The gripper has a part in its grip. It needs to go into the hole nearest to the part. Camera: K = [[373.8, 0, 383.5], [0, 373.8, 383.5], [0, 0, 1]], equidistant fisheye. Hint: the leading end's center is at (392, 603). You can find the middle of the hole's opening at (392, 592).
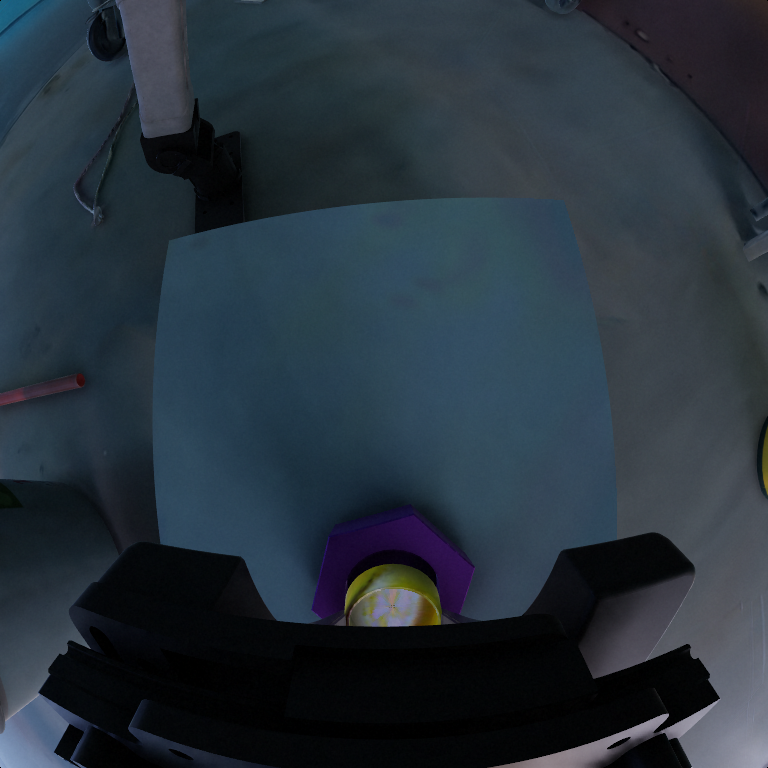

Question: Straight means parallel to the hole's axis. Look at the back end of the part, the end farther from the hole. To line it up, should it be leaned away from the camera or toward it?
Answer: Toward it
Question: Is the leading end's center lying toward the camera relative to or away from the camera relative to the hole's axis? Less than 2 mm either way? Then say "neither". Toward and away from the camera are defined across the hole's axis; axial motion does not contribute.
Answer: Away
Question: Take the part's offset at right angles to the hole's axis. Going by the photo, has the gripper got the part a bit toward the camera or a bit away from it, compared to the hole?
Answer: A bit away from the camera, 3.2 mm.
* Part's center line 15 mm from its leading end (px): (393, 622)
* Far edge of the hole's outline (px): (394, 632)
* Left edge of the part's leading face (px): (345, 604)
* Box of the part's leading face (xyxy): [345, 563, 438, 639]
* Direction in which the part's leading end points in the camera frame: [-0.01, 0.06, 1.00]
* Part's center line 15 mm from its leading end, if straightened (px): (393, 619)
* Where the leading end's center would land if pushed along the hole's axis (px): (392, 599)
